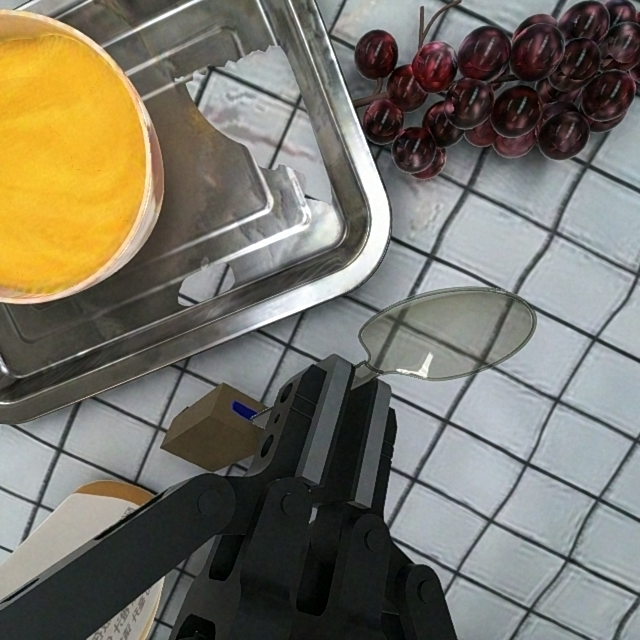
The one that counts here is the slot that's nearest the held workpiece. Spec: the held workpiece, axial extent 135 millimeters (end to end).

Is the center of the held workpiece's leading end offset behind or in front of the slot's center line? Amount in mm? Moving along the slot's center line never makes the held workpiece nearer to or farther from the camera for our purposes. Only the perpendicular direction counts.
2 mm behind
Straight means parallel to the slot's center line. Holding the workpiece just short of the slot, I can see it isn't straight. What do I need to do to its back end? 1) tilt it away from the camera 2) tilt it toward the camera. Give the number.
1
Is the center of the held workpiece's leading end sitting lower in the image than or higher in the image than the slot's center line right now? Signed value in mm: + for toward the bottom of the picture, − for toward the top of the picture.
7
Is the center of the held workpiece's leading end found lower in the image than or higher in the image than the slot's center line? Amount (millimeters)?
7 mm lower
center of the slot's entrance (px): [246, 412]
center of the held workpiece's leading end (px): [257, 425]
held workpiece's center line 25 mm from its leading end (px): [282, 412]
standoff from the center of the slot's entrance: 1 mm
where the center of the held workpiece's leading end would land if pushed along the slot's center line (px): [257, 425]
